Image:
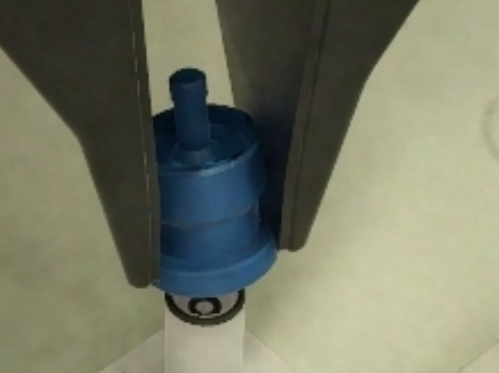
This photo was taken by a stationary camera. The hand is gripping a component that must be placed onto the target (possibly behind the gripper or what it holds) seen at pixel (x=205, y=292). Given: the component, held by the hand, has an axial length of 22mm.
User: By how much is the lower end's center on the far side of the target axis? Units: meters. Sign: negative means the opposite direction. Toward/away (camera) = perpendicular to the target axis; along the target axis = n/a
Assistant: +0.0018
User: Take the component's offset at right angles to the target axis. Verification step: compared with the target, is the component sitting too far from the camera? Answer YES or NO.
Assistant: YES
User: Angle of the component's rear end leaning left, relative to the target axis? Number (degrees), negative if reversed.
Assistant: +7
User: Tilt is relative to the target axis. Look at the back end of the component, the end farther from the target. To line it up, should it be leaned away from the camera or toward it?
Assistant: Toward it
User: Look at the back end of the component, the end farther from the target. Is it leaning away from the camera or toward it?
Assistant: Away
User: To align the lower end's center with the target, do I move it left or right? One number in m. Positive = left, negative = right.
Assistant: +0.0003
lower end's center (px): (208, 259)
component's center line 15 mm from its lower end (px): (194, 137)
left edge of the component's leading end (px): (137, 264)
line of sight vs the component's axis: 55°
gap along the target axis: 0.0031 m
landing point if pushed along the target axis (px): (208, 278)
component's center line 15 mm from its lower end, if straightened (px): (211, 158)
